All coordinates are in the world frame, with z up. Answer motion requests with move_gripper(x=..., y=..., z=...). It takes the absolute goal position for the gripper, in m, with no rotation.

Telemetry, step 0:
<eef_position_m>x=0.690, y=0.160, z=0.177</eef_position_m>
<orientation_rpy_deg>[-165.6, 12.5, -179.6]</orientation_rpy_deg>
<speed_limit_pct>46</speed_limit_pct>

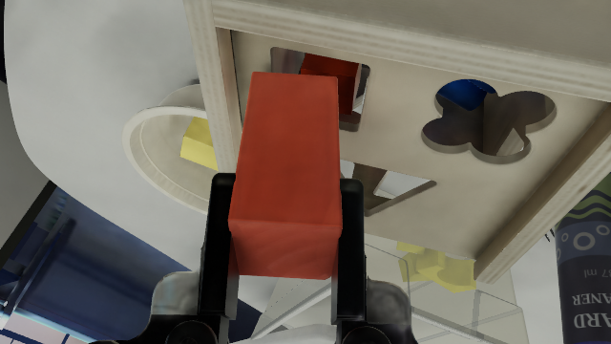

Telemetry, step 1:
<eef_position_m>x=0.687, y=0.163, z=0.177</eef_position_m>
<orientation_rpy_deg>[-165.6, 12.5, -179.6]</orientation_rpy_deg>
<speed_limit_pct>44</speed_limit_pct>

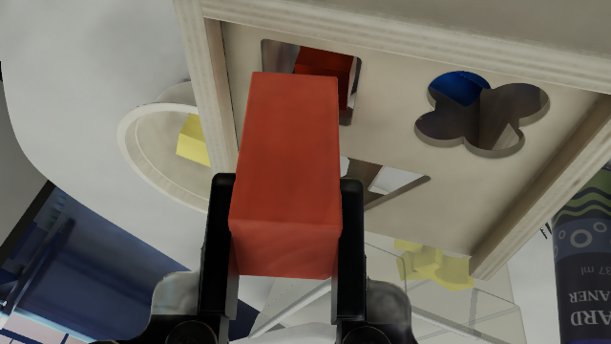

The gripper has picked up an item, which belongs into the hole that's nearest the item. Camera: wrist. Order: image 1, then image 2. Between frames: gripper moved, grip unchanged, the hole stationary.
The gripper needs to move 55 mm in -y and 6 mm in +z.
move_gripper(x=0.687, y=0.108, z=0.183)

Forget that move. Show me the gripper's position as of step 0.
x=0.690, y=0.160, z=0.177

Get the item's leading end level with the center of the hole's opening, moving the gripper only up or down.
move_gripper(x=0.687, y=0.163, z=0.169)
